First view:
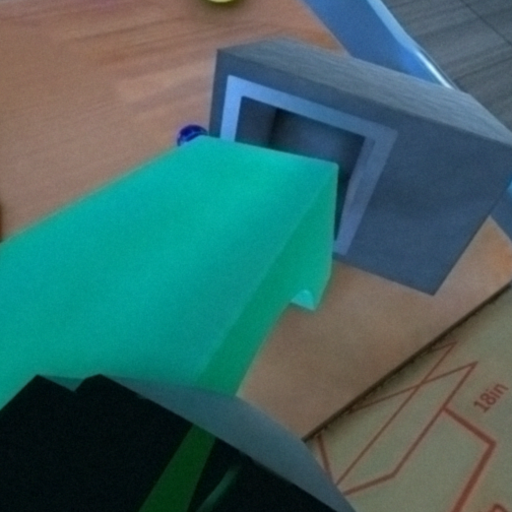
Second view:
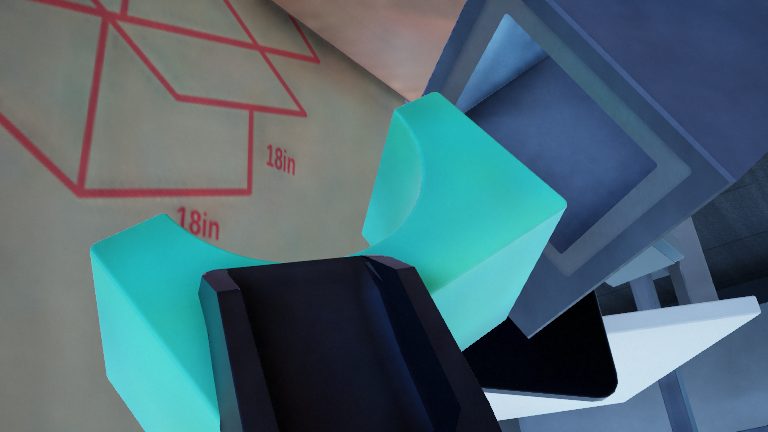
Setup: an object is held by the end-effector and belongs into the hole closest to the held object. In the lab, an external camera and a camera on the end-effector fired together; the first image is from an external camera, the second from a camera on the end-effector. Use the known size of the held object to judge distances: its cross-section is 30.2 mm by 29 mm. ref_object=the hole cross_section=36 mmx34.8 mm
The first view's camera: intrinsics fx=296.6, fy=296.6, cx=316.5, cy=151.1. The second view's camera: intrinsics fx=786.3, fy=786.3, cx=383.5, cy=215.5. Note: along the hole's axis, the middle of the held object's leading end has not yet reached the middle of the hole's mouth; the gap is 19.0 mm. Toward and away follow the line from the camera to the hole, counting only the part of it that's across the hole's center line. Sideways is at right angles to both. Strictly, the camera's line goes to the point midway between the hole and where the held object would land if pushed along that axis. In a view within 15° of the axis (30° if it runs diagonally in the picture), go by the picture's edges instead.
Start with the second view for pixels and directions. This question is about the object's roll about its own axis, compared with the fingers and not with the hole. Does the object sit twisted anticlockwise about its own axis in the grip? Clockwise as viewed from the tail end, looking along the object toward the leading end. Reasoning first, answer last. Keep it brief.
Across its leading end, its midline runs from [416, 155] to [537, 265]
Square in the fingers, that would run from [419, 147] to [532, 272]
So it's rolled about 8° anticlockwise
=> Yes
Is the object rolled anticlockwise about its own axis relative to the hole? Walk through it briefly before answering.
Across its leading end, its midline runs from [416, 155] to [537, 265]
Matched to the hole, that would run from [421, 143] to [528, 276]
So it's rolled about 13° anticlockwise
=> Yes
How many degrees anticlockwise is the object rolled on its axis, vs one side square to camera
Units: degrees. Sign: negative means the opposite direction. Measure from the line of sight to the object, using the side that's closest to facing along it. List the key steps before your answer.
Across its leading end, its midline runs from [416, 155] to [537, 265]
Square to the camera, that would run from [430, 134] to [518, 282]
So it's rolled about 26° anticlockwise
=> 26
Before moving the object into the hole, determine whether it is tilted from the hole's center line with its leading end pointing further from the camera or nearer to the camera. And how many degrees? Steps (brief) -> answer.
If it were straight, the object would be seen about 58° from end-on
It's seen about 51° from end-on
Its tail end leans 58 - 51 = 7° nearer to the camera, so its leading end points further from the camera
=> 7° further
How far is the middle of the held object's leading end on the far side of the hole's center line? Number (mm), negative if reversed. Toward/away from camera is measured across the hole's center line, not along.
-0.8
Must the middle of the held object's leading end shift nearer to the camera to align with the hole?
No
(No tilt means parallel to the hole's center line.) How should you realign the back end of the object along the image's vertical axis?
Tilt it down
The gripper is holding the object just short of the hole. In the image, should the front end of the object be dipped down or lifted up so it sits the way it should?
up
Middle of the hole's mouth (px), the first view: [292, 173]
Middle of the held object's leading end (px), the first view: [268, 205]
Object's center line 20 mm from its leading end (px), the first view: [207, 276]
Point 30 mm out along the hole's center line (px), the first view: [248, 249]
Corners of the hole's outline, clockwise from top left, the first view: [241, 95], [376, 140], [335, 241], [225, 201]
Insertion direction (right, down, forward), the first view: [0.20, -0.41, 0.89]
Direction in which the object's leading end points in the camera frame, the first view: [0.36, -0.42, 0.83]
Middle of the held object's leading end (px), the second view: [473, 208]
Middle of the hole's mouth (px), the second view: [536, 144]
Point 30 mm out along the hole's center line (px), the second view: [417, 233]
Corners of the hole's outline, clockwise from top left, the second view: [506, 12], [658, 165], [561, 254], [442, 127]
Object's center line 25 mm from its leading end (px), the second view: [362, 273]
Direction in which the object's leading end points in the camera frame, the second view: [0.73, -0.40, 0.55]
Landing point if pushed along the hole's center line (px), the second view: [546, 152]
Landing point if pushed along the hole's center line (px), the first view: [292, 166]
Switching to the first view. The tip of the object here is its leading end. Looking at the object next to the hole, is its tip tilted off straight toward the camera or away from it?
Its tip is tilted off toward the camera.
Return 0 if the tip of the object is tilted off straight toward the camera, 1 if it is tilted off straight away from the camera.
0
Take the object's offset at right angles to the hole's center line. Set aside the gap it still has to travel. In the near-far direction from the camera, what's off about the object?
It's too near the camera.
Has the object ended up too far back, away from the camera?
No
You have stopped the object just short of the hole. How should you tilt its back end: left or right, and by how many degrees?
Right, 7°
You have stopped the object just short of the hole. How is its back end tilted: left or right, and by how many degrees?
Left, 7°
